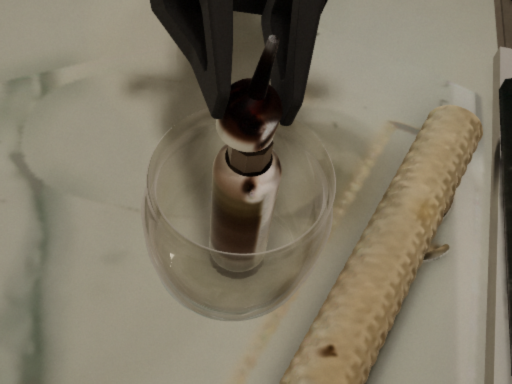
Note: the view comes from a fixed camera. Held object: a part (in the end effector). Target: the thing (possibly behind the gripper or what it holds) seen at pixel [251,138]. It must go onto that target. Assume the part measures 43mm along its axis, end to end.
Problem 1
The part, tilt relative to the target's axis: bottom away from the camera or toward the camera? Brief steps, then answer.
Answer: Bottom at [244, 130]
30 mm back along its center line: [264, 69]
If it were straight, that would be at [252, 69]
The difference has a component of 2.4 px away from the camera
At about 2.4 px/mm, that's 2.4 / 2.4 = 1.0 mm
Its upper end leans asin(1.0 / 30) = 2° that way, so its bottom points toward the camera
=> Toward
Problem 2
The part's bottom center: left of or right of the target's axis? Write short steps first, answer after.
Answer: Bottom at [244, 130], target at [251, 138]
Gap along the axis ≈ 4.4 mm
Pushed straight on, it lands at [243, 138]
Its miss has a component of 8.0 px left
Scale that way ≈ 2.85 px/mm
Offset = 8.0 / 2.85 = 2.8 mm
=> Left
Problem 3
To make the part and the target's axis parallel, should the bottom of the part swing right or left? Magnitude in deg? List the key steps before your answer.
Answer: Bottom at [244, 130]
30 mm back along its center line: [264, 69]
If it were straight, that would be at [252, 69]
The difference has a component of 11.8 px right
At about 3.29 px/mm, that's 11.8 / 3.29 = 3.6 mm
Its upper end leans asin(3.6 / 30) = 7° that way, so its bottom points left
=> Right, 7°
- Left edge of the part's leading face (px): [215, 123]
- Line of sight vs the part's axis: 41°
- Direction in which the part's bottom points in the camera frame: [-0.22, 0.54, 0.81]
